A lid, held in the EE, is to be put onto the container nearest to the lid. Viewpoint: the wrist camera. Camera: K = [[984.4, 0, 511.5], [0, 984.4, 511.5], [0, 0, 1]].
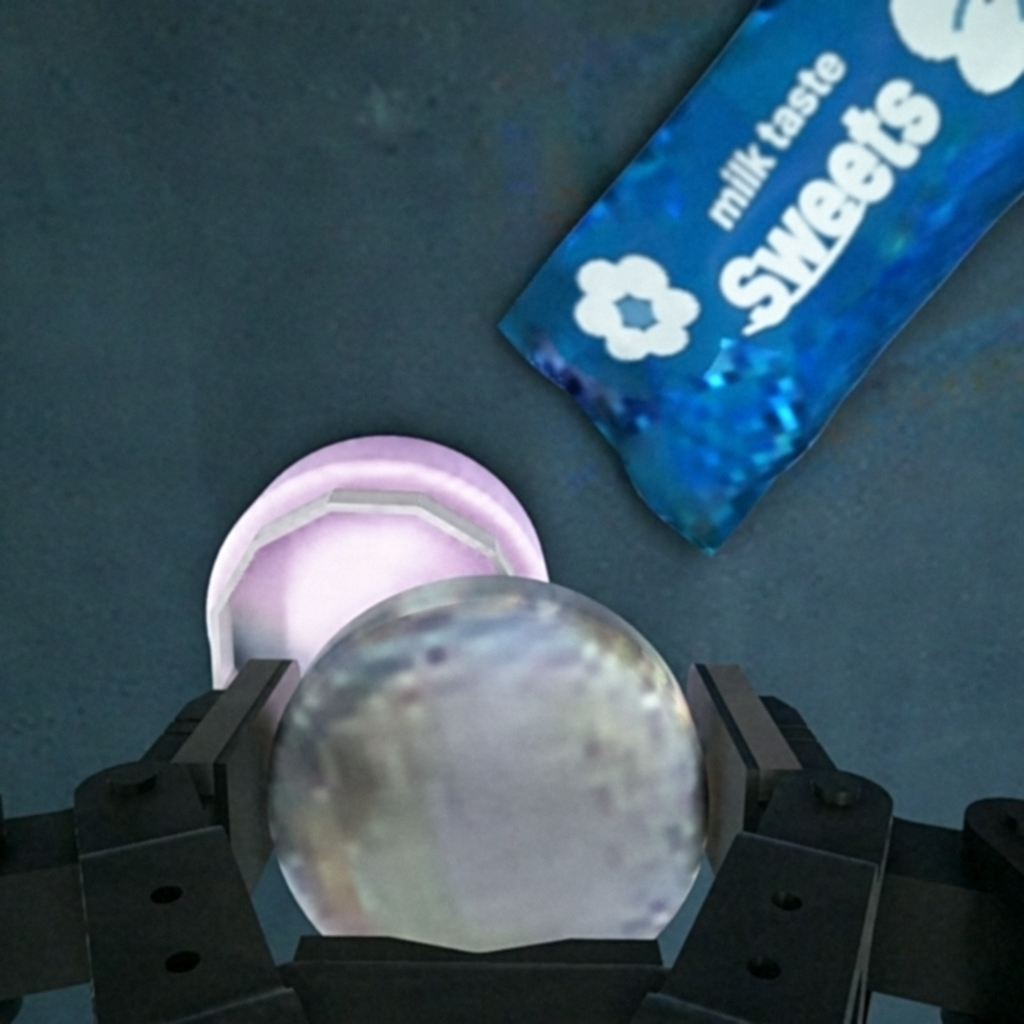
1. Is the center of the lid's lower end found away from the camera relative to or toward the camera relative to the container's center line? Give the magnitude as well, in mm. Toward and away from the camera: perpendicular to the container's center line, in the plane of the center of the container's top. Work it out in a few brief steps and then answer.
Leading end at [489, 776], container at [373, 657]
Gap along the axis ≈ 25.1 mm
Pushed straight on, it lands at [489, 691]
Its miss has a component of 20.8 px away from the camera
Scale that way ≈ 5.43 px/mm
Offset = 20.8 / 5.43 = 3.8 mm
=> 3.8 mm away

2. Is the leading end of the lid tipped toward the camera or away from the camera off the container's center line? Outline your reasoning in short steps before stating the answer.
Leading end at [489, 776]
10 mm back along its center line: [488, 813]
If it were straight, that would be at [489, 819]
The difference has a component of 6.0 px toward the camera
At about 6.45 px/mm, that's 6.0 / 6.45 = 0.9 mm
Its rear end leans asin(0.9 / 10) = 5° that way, so its leading end points away from the camera
=> away

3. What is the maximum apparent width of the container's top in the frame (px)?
331

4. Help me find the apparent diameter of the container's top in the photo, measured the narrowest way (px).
291

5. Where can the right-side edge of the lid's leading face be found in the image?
[699, 801]

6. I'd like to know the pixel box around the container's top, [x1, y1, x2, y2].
[208, 503, 534, 795]

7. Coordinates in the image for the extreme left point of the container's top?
[207, 639]

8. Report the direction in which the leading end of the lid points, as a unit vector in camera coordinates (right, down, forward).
[0.00, -0.22, 0.98]

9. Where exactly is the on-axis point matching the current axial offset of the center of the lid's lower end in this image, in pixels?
[352, 738]
